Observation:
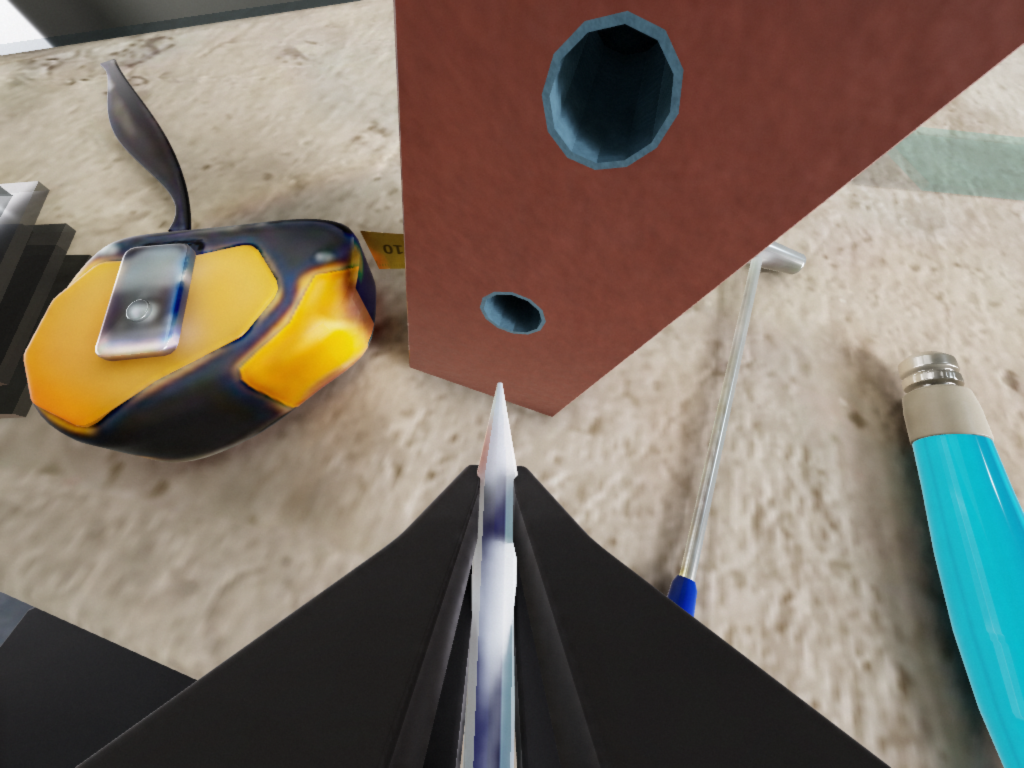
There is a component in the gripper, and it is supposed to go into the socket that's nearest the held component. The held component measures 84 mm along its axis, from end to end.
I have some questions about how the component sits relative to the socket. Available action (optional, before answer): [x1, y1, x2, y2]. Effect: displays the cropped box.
[330, 220, 670, 560]
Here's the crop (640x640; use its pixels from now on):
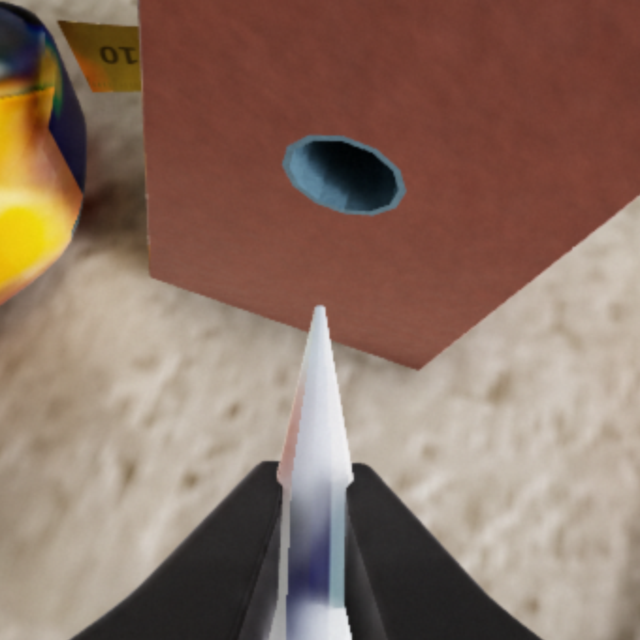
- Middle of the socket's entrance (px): (343, 178)
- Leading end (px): (319, 307)
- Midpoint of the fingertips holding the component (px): (312, 510)
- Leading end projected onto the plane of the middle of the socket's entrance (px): (356, 189)
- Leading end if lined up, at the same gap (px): (304, 296)

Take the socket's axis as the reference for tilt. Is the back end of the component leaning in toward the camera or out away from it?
away

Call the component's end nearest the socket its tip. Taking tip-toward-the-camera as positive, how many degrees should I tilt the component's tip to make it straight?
-5 degrees

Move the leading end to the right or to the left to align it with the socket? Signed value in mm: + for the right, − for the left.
-2

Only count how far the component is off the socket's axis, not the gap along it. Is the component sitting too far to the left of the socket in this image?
No

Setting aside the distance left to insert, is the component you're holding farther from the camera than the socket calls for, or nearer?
Farther

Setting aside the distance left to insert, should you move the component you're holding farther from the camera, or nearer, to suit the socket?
Nearer
